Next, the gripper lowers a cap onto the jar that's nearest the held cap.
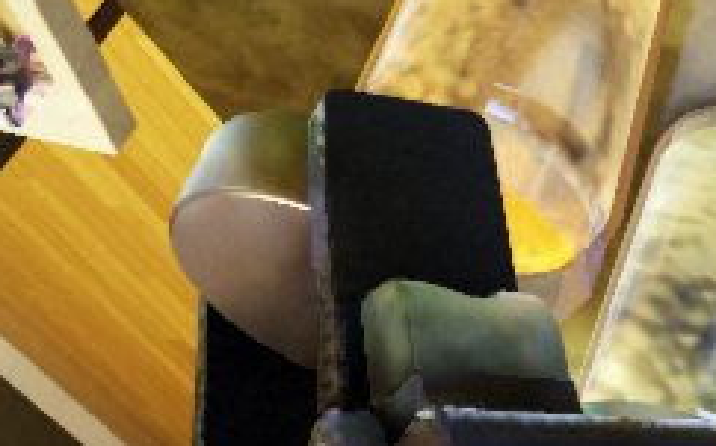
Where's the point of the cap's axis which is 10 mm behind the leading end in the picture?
(322, 282)

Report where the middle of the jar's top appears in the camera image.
(448, 246)

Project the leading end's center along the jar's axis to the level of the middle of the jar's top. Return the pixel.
(362, 202)

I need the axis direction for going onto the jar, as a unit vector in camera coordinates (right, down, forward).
[0.41, -0.69, 0.60]

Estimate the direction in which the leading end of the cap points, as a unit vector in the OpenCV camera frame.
[0.40, -0.69, 0.61]

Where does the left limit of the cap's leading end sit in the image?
(203, 154)

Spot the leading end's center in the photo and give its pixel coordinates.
(351, 224)

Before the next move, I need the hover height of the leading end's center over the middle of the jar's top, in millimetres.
3.9
